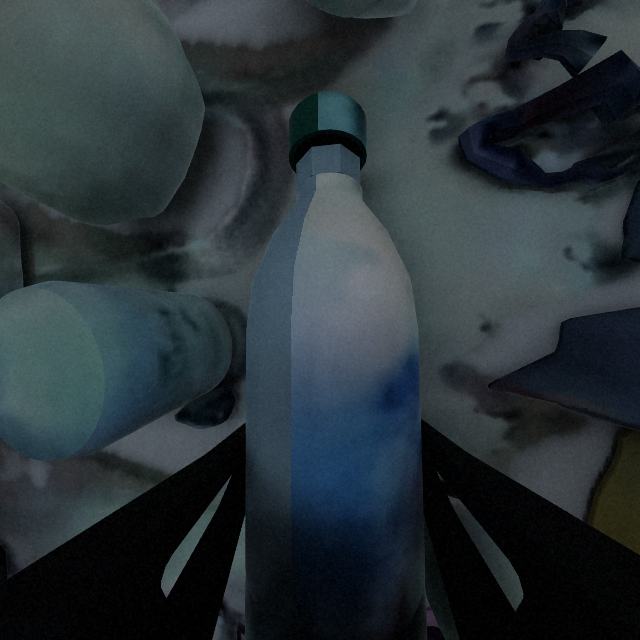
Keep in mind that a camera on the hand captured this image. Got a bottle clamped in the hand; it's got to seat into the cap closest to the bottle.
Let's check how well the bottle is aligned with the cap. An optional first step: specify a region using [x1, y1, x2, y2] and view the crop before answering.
[160, 100, 510, 450]
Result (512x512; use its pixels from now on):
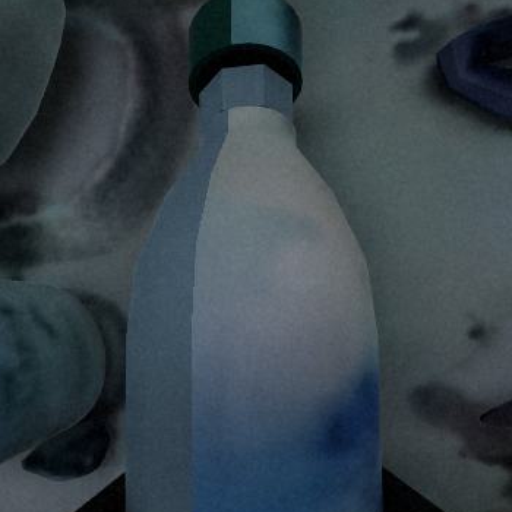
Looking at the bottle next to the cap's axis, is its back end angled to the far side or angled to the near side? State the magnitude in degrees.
Near side, 5°
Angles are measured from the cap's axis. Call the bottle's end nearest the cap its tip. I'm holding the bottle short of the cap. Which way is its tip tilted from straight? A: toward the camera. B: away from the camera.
B
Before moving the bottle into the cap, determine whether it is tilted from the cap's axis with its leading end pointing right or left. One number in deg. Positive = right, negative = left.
0
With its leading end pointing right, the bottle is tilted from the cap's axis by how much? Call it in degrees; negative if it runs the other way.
0
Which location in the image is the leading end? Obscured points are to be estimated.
[246, 103]
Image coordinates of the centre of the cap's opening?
[245, 90]
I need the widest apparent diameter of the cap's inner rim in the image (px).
101 px
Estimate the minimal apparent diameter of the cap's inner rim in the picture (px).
70 px
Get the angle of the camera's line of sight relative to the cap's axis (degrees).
56°
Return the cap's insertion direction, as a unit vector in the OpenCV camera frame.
[-0.01, -1.00, -0.04]
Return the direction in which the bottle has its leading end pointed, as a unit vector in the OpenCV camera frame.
[-0.01, -1.00, 0.04]
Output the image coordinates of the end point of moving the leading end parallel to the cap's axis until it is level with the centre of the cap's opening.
[246, 90]
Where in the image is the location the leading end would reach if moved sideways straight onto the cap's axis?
[245, 102]
